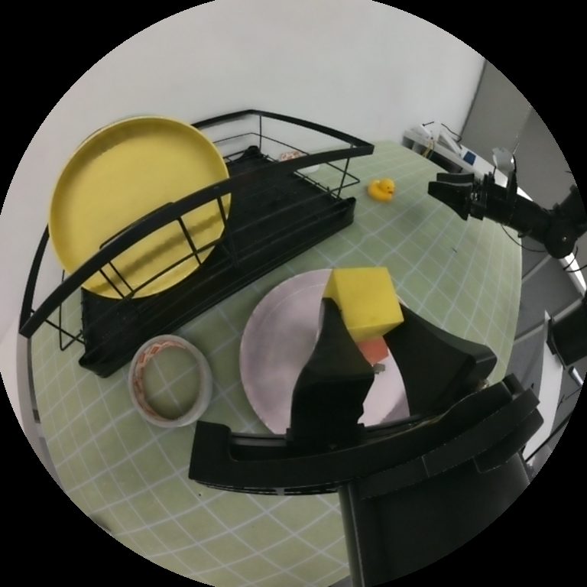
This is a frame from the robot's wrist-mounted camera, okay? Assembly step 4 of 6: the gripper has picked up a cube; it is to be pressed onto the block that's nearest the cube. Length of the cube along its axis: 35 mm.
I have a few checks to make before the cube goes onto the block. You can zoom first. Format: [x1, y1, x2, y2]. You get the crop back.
[300, 250, 430, 380]
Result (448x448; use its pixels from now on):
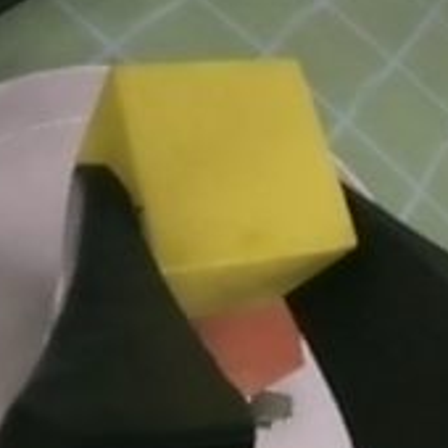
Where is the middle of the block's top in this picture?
[218, 291]
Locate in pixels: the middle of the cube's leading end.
[172, 233]
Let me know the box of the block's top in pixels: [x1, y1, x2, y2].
[126, 212, 308, 380]
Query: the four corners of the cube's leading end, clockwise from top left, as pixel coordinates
[72, 161], [229, 148], [270, 306], [102, 331]
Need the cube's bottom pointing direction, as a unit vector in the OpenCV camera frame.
[-0.05, 0.45, 0.89]
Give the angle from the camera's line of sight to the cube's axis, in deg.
27
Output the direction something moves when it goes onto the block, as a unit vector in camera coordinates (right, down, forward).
[-0.04, 0.50, 0.86]
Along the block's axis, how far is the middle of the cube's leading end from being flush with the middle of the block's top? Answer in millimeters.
10.6 mm
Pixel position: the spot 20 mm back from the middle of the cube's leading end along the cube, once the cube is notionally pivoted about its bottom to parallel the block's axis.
[204, 185]
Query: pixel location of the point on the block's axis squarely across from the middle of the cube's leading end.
[237, 272]
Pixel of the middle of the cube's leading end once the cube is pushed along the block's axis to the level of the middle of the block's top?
[157, 254]
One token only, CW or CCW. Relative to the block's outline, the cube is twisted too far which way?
CCW
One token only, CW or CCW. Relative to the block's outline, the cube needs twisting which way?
CW
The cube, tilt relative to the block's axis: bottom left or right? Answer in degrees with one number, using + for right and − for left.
-1
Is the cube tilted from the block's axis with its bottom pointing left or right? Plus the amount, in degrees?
1° left
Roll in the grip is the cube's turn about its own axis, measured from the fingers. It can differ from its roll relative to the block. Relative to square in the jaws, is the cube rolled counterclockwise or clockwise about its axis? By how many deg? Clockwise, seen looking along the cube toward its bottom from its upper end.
6° counterclockwise
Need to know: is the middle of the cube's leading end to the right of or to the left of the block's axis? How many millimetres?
12.3 mm left
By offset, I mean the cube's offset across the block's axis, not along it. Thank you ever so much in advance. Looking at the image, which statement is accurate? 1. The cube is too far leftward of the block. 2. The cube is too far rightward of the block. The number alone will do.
1
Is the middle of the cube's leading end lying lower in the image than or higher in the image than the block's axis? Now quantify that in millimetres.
8.4 mm higher
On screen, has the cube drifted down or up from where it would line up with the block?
Up
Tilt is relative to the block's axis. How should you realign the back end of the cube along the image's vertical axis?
Tilt it up
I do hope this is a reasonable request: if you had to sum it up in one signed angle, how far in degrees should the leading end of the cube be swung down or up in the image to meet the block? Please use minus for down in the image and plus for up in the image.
-3°
